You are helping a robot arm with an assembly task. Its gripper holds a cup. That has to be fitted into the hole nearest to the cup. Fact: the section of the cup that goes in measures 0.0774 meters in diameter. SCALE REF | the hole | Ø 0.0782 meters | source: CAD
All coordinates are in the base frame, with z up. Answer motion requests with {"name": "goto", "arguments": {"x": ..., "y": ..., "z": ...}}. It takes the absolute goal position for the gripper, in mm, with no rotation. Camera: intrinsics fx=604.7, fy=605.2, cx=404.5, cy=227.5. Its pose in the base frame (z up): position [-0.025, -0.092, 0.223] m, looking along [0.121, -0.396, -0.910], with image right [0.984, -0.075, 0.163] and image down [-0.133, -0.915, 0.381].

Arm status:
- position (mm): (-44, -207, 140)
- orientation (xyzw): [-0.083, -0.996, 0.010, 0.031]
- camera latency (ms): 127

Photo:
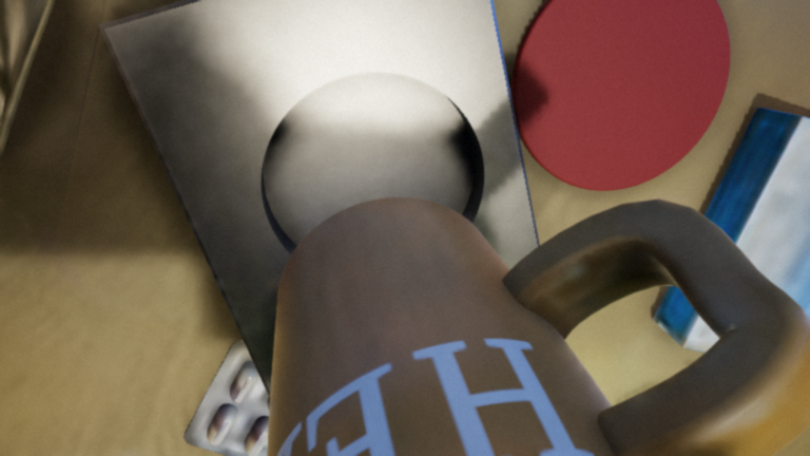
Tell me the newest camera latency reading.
127 ms
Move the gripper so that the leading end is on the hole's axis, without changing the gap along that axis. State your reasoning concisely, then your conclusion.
Now at (-44, -207, 140)
Move by (1, 33, 0)
x: -44 + 1 = -43
y: -207 + 33 = -174
z: 140 + 0 = 140
Final answer: {"name": "goto", "arguments": {"x": -43, "y": -174, "z": 140}}
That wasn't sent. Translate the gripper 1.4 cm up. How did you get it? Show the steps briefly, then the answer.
Now at (-44, -207, 140)
Move by (0, 0, 14)
x: -44 + 0 = -44
y: -207 + 0 = -207
z: 140 + 14 = 154
Final answer: {"name": "goto", "arguments": {"x": -44, "y": -207, "z": 154}}
